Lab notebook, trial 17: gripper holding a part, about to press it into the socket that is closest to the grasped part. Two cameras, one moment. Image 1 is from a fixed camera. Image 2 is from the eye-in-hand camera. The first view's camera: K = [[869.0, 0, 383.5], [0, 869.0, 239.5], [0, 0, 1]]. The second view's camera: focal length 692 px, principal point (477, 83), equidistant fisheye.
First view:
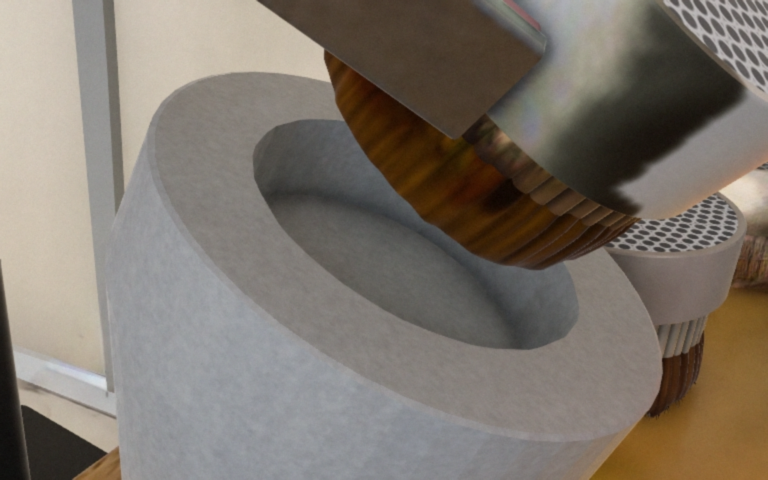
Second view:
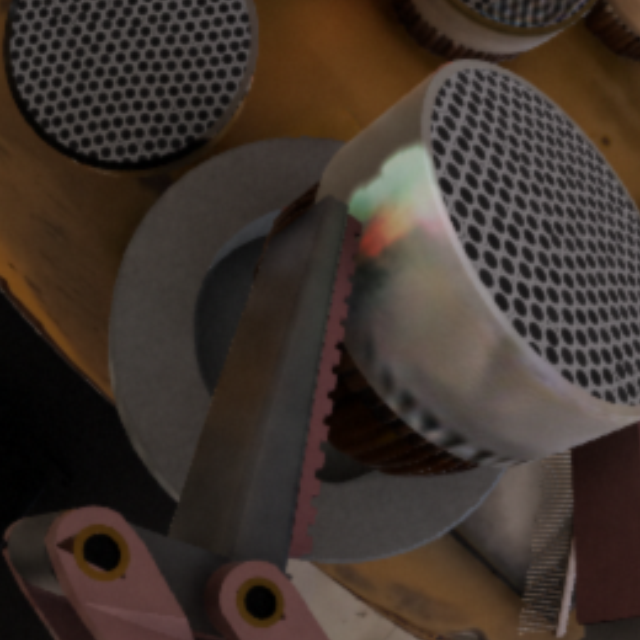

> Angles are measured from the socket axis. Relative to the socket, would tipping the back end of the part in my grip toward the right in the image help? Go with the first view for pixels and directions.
No
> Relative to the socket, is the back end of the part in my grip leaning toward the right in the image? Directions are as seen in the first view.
Yes
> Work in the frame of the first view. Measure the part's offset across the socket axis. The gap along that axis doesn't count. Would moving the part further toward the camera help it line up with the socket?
No
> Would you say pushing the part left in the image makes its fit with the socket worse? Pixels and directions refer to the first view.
Yes
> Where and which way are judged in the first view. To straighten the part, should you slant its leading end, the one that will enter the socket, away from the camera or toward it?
toward
